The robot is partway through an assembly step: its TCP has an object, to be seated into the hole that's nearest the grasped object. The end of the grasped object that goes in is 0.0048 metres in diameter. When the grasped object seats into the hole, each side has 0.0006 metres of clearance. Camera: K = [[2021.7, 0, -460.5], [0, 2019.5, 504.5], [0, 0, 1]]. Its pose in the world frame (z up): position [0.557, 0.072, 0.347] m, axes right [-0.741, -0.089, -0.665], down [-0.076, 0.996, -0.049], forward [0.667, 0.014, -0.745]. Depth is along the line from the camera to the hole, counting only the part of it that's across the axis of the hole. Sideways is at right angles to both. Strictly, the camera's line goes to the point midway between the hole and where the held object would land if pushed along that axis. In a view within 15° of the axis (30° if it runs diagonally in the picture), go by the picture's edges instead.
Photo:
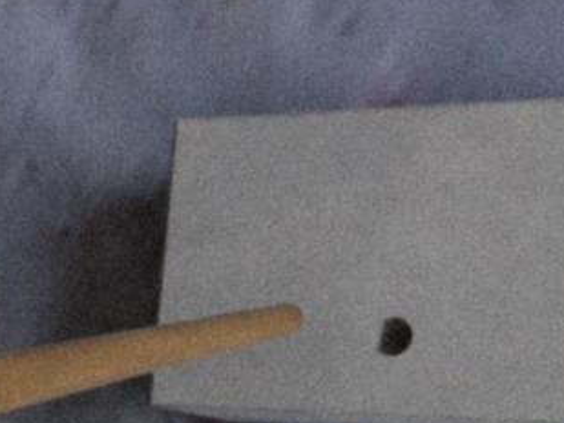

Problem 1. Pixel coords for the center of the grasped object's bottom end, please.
[290, 318]
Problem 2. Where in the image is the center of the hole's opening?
[392, 336]
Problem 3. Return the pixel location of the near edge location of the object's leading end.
[306, 322]
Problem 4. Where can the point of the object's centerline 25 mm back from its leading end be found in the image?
[226, 332]
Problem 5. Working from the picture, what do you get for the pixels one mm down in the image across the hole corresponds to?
6.7
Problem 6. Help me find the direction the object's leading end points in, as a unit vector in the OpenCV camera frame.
[0.62, -0.15, 0.77]
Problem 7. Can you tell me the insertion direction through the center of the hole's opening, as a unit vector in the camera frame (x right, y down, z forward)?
[0.67, 0.05, 0.75]
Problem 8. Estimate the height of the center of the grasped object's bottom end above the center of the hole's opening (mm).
33
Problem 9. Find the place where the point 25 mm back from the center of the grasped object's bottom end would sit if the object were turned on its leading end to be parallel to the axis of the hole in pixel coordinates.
[216, 295]
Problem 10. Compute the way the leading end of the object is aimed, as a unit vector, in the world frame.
[0.06, -0.19, -0.98]
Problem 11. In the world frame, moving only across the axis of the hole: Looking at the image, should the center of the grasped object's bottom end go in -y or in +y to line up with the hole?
-y
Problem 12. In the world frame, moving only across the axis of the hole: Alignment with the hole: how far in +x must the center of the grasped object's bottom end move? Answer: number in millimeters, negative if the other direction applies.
-3
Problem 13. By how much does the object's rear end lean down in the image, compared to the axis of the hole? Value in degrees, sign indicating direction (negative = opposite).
9
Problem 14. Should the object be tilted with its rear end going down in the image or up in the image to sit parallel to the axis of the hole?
up
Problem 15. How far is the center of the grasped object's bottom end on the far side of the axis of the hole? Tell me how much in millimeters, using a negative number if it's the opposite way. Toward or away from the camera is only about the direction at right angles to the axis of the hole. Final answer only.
2
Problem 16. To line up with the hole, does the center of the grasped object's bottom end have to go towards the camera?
yes
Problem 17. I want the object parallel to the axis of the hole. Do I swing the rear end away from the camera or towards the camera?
away
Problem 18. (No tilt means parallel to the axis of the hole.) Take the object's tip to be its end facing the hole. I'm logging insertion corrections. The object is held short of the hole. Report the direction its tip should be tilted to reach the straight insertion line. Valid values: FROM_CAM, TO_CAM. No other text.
TO_CAM
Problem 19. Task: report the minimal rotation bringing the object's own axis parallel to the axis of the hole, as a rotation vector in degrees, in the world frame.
[11, 4, 0]
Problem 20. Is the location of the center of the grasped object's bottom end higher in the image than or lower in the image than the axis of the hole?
lower
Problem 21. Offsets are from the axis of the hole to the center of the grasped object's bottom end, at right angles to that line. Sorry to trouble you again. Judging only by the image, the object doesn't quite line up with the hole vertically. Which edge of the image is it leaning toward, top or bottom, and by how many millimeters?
Bottom, 2 mm
